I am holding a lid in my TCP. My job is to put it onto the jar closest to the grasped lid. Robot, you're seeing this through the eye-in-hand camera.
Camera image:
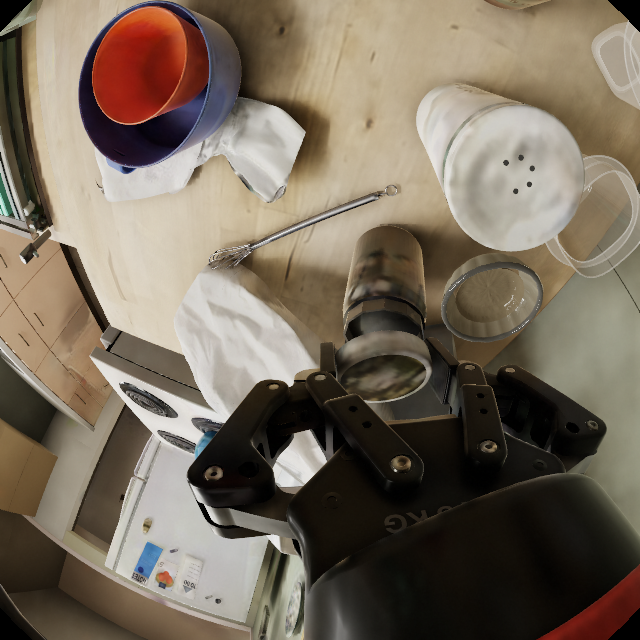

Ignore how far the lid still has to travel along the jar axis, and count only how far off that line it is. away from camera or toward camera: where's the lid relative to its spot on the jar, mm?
toward camera, 2 mm
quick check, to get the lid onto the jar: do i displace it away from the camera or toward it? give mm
away from the camera, 2 mm
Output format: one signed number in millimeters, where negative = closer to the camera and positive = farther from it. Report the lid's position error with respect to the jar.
-2
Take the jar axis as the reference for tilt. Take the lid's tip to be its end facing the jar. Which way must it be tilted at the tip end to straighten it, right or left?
right
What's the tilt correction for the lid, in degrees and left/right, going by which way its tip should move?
11° right
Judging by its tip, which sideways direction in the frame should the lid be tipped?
Right
